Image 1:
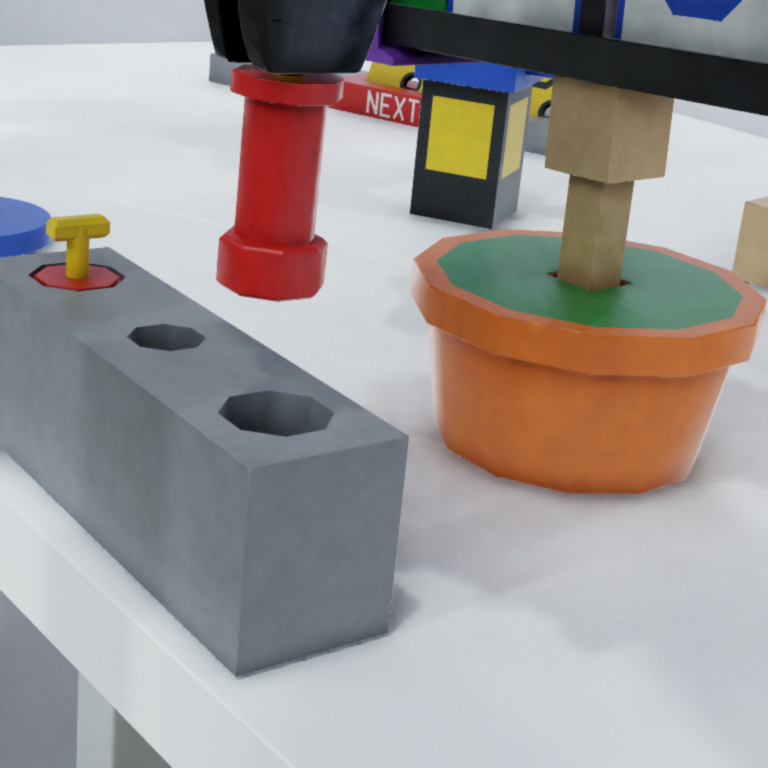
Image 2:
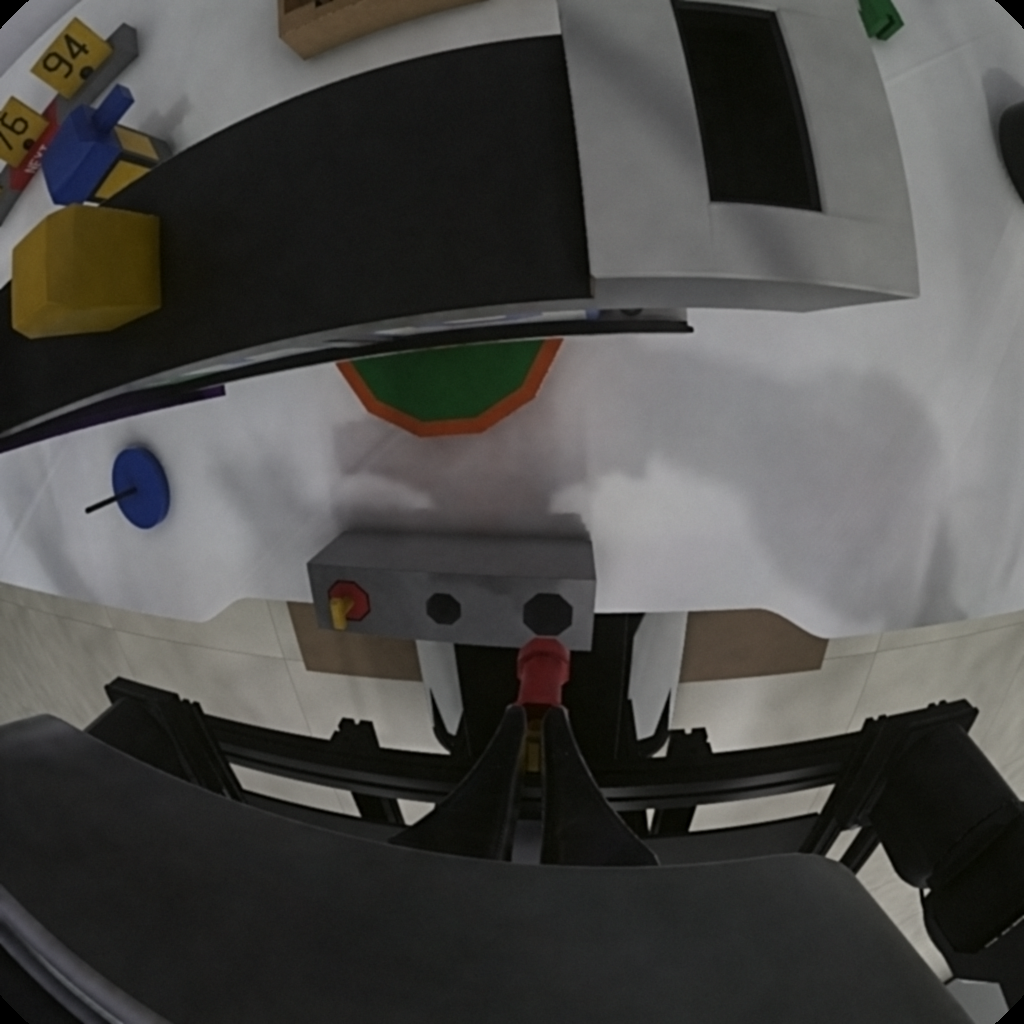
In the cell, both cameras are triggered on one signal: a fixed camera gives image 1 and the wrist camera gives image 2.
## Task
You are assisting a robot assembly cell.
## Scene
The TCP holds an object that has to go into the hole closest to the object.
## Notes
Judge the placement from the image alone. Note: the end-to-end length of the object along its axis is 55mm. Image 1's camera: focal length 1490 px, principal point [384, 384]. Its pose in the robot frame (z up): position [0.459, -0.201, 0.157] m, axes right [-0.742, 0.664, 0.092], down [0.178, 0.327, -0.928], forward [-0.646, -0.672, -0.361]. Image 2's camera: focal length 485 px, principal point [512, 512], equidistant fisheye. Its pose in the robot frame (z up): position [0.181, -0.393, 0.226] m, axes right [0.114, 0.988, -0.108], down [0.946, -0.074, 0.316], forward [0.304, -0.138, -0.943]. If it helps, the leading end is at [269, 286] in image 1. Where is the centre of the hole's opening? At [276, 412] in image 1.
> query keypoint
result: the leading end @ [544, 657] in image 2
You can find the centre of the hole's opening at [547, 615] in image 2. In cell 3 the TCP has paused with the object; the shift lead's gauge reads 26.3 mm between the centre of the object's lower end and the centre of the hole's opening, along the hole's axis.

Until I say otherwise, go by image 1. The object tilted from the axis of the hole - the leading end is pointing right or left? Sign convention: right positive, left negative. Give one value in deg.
-1

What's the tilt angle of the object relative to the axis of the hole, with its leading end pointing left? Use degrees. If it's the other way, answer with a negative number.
+1

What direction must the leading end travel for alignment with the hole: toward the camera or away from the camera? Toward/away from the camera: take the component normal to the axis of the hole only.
away

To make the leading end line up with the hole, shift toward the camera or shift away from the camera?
away

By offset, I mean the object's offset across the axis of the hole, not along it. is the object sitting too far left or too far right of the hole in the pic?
too far left

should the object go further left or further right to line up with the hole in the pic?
further right

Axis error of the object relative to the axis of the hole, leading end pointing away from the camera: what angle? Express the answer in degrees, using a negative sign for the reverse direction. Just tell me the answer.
-1

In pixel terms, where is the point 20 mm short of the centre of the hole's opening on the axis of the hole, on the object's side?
[283, 316]

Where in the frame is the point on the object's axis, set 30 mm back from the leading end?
[283, 128]

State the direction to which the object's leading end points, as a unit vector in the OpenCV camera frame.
[-0.11, 0.93, 0.34]

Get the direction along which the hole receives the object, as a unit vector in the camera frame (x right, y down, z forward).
[-0.09, 0.93, 0.36]

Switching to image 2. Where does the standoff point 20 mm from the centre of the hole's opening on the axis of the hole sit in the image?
[545, 640]

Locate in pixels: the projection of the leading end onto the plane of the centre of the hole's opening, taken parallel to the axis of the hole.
[547, 622]

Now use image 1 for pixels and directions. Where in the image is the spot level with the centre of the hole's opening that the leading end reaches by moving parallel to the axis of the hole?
[261, 415]

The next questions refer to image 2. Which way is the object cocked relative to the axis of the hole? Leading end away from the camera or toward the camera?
away

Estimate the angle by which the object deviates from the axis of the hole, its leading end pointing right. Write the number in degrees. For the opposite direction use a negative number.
0
